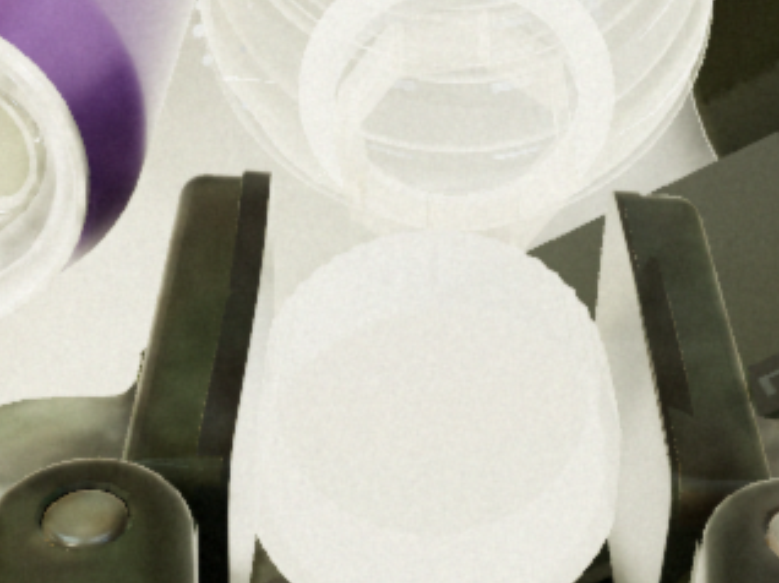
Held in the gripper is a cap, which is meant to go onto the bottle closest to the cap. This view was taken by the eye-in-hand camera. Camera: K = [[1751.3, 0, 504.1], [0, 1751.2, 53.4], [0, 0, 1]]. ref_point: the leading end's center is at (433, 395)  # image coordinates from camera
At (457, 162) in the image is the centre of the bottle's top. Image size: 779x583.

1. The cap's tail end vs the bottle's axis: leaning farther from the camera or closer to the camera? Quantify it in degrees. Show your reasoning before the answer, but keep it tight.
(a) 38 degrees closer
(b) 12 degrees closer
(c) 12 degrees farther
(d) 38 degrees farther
Leading end at (433, 395)
10 mm back along its center line: (434, 454)
If it were straight, that would be at (431, 477)
The difference has a component of 20.9 px closer to the camera
At about 10.25 px/mm, that's 20.9 / 10.25 = 2.0 mm
Its tail end leans asin(2.0 / 10) = 12° that way, so its leading end points farther from the camera
So: b
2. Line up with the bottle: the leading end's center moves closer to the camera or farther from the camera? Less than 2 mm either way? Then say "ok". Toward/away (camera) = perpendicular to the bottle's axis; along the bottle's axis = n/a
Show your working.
Leading end at (433, 395), bottle at (457, 162)
Gap along the axis ≈ 28.7 mm
Pushed straight on, it lands at (437, 207)
Its miss has a component of 44.7 px farther from the camera
Scale that way ≈ 8.95 px/mm
Offset = 44.7 / 8.95 = 5.0 mm
So: Closer
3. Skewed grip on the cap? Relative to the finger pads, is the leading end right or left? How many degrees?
0 degrees
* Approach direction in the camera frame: [-0.02, -0.46, 0.89]
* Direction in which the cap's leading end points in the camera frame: [-0.05, -0.27, 0.96]
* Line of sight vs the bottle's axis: 31 degrees
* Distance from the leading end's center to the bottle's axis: 5.3 mm
